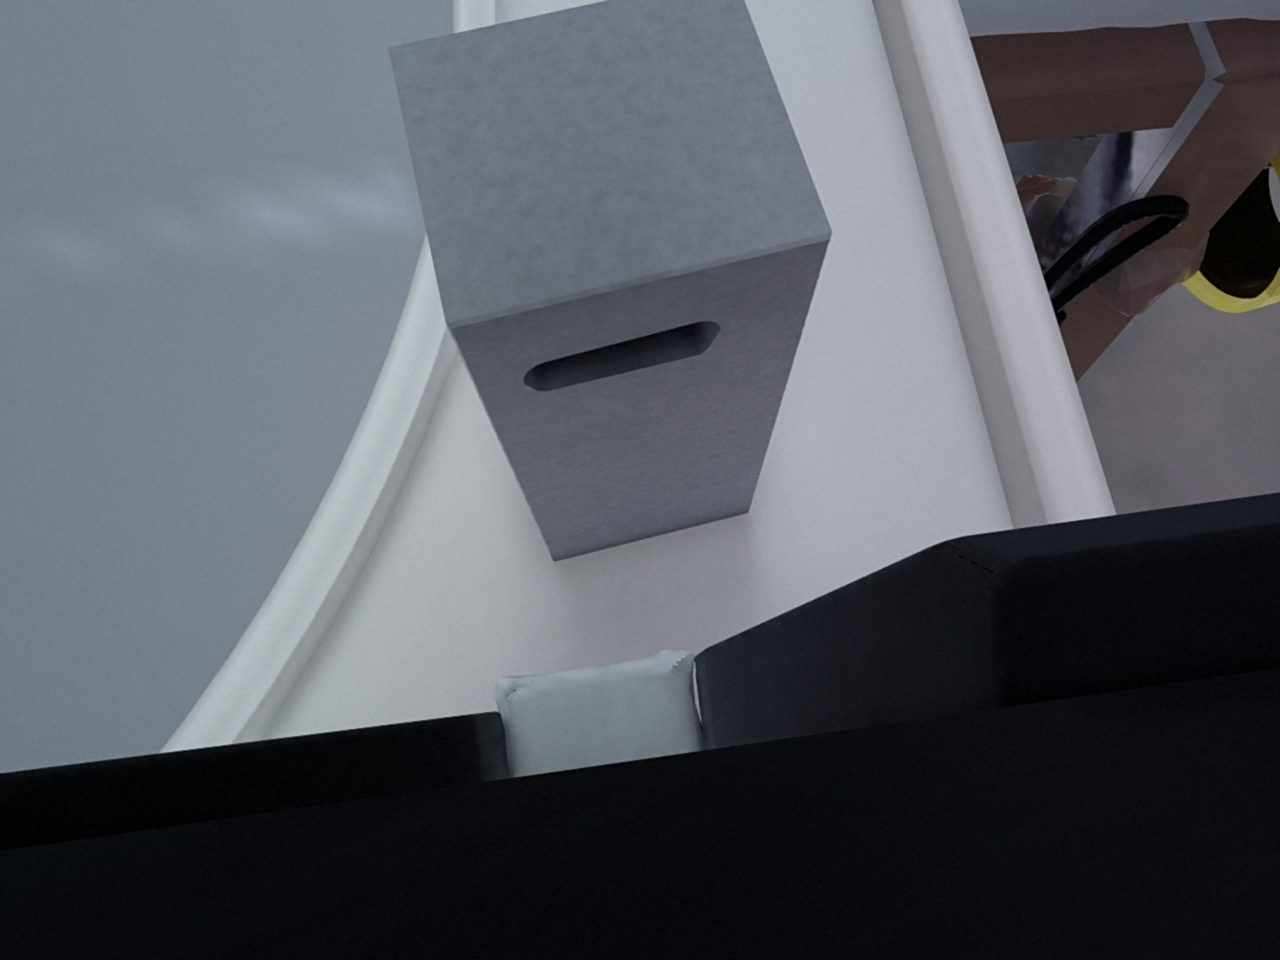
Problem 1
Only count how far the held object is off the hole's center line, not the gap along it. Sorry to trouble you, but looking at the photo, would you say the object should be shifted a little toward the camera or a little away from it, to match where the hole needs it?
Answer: toward
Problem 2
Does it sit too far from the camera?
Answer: Yes.
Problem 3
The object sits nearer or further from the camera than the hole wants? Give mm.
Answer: Further, 2.4 mm.
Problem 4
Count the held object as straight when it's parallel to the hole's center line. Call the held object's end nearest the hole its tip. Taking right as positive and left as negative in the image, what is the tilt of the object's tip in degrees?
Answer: 6.6°
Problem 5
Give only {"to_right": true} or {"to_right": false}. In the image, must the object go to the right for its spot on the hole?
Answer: {"to_right": true}
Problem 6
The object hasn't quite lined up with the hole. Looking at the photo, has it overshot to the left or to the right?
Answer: It has overshot to the left.
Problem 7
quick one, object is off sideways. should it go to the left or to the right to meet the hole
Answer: to the right
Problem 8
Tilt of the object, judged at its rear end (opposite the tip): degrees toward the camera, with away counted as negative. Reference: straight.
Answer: -5.8°
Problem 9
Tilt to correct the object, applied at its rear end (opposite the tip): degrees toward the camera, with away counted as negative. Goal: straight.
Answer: 5.8°
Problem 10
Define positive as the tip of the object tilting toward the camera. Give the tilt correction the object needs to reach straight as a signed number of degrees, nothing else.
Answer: -5.8
